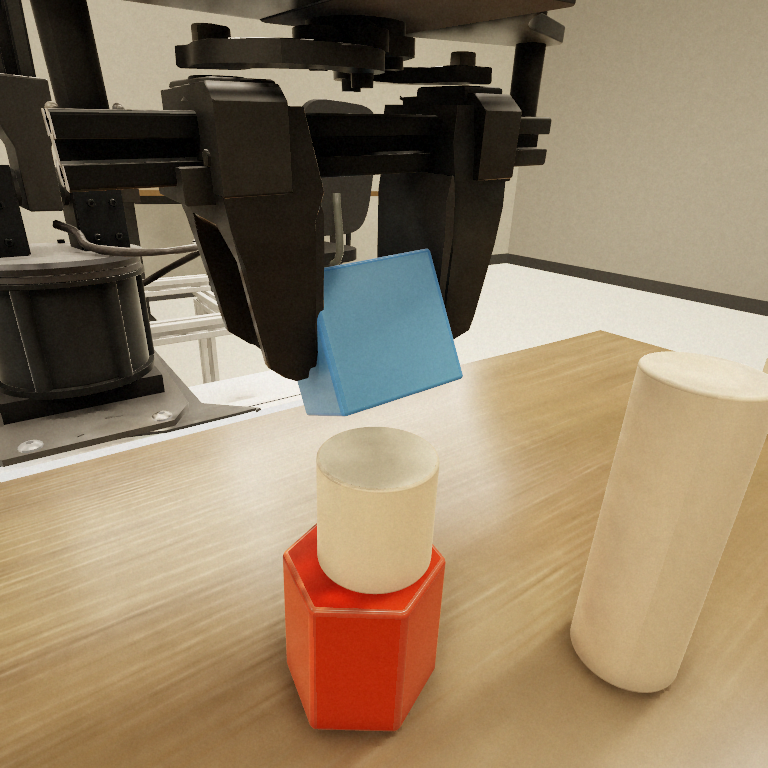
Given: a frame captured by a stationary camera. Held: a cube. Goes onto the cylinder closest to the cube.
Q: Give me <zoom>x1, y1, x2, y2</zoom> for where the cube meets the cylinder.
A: <zoom>220, 230, 550, 560</zoom>
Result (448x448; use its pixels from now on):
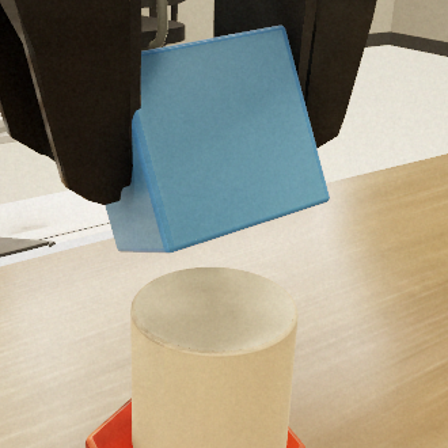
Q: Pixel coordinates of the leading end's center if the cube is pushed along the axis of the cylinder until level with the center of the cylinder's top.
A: (215, 302)
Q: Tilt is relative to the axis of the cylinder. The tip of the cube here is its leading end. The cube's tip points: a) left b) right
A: b
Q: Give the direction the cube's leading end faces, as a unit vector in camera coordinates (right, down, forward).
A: [0.27, 0.96, 0.06]
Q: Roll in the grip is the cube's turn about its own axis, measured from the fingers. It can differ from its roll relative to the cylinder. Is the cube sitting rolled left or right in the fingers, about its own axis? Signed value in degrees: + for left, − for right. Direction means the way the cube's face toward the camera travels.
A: 6.6
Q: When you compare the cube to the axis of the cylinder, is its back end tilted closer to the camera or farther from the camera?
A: Farther
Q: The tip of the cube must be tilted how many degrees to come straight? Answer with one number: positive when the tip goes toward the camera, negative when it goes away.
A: -19.2°
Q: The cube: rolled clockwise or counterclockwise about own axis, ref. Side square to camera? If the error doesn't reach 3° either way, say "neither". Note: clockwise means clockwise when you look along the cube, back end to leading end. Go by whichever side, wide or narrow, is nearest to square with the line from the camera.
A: Counterclockwise
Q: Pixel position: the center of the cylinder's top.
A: (214, 304)
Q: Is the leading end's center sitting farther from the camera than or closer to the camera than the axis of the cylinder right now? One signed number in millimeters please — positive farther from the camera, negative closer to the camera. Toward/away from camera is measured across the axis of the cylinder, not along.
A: 0.7
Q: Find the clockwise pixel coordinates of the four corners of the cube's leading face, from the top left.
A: (114, 253), (253, 209), (333, 200), (168, 254)
